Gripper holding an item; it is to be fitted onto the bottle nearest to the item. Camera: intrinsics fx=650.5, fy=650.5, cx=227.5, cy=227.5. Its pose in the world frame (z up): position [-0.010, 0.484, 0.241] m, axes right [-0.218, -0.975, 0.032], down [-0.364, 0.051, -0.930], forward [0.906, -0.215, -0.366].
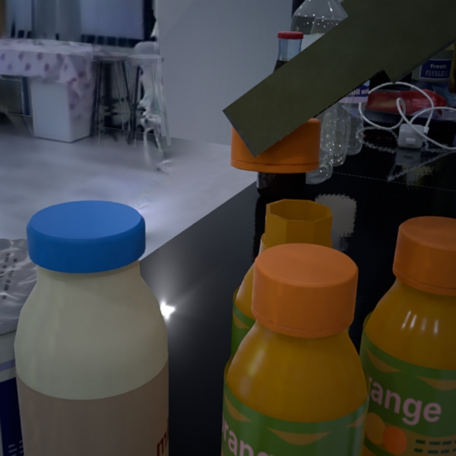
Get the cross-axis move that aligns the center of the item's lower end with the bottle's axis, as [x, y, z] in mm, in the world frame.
[5.4, -12.6, 0.0]
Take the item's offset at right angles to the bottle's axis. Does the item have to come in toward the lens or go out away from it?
out
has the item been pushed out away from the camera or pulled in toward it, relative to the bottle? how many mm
pulled in toward the camera, 9.1 mm
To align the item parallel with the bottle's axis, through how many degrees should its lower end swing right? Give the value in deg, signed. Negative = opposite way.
-1
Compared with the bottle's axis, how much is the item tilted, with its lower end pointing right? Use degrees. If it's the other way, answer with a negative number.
1
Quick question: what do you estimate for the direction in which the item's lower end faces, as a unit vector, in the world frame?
[-0.14, 0.03, -0.99]
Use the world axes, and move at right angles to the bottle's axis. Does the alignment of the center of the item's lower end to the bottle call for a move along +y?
no
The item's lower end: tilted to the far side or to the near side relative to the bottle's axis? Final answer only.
near side
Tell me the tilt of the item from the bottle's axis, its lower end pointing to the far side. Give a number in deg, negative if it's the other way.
-8
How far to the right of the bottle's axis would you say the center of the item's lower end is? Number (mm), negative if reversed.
-10.2
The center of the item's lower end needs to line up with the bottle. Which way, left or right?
right
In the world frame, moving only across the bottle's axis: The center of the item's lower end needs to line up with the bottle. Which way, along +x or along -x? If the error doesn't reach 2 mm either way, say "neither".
+x
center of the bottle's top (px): (298, 210)
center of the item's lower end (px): (274, 167)
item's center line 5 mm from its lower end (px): (275, 153)
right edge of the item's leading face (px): (319, 168)
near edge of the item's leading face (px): (272, 173)
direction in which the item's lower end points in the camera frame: [-0.03, 0.97, 0.23]
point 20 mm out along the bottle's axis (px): (302, 160)
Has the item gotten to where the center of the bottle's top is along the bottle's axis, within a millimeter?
no
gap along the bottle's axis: 19.3 mm
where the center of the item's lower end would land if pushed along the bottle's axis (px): (271, 216)
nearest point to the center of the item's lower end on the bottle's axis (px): (302, 162)
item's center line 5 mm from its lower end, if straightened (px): (275, 153)
